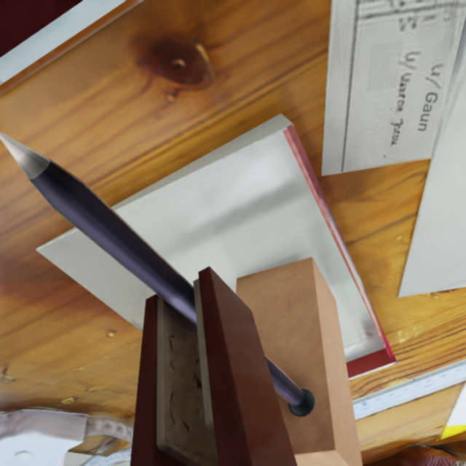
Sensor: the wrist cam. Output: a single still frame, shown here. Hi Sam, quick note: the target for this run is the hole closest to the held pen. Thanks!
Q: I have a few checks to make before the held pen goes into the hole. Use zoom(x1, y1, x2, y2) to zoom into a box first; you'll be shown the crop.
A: zoom(250, 330, 350, 430)
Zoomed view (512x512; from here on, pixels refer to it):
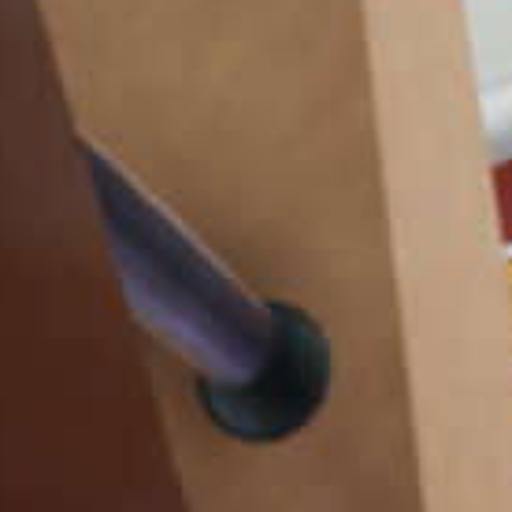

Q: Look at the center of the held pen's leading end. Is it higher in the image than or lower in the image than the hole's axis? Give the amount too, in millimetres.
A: 1.9 mm higher

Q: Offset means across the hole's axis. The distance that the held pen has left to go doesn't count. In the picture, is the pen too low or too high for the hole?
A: It's too high in the picture.

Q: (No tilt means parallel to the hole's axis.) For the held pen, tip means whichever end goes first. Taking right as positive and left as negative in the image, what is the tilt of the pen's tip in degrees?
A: 3°

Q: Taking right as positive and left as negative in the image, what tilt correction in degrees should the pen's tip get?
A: -3°

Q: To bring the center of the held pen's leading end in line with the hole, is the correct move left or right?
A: right

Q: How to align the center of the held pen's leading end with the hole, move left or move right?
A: right
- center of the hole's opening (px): [263, 370]
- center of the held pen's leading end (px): [241, 345]
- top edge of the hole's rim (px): [255, 311]
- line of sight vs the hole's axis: 29 degrees
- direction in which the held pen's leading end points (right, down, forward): [0.50, 0.61, 0.62]
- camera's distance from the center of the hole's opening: 16.7 cm
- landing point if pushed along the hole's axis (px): [244, 349]
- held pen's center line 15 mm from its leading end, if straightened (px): [164, 257]
